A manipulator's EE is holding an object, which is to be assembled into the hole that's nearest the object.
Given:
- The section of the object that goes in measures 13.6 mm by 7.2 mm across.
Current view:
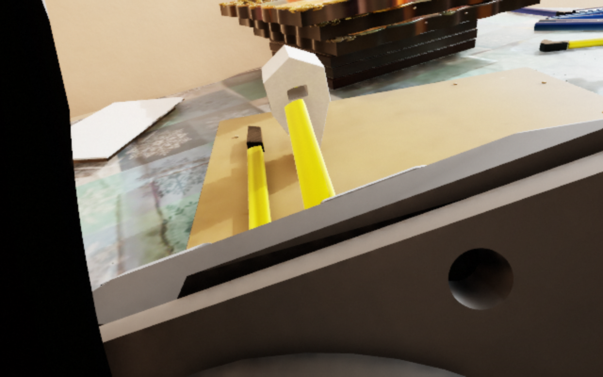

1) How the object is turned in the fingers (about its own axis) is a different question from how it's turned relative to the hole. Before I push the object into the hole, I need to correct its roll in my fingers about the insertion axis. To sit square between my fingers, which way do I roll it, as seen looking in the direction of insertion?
Clockwise
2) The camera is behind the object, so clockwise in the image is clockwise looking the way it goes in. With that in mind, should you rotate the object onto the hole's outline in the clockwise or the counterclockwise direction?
Rotate it in the clockwise direction.
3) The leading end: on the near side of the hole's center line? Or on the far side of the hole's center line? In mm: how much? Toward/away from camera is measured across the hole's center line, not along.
Far side, 0.8 mm
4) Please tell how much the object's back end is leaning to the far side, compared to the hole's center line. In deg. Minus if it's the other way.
+7
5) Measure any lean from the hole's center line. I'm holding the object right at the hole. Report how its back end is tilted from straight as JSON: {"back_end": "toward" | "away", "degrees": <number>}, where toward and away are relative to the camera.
{"back_end": "away", "degrees": 7}
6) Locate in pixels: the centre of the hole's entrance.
x=297, y=92
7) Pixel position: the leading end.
x=294, y=106
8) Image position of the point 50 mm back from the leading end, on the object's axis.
x=305, y=146
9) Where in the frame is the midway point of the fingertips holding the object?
x=338, y=282
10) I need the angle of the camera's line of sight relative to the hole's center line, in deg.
17°
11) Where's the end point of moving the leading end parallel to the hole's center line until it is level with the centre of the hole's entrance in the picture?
x=291, y=96
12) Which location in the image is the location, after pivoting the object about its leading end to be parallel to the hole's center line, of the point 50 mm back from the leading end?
x=304, y=136
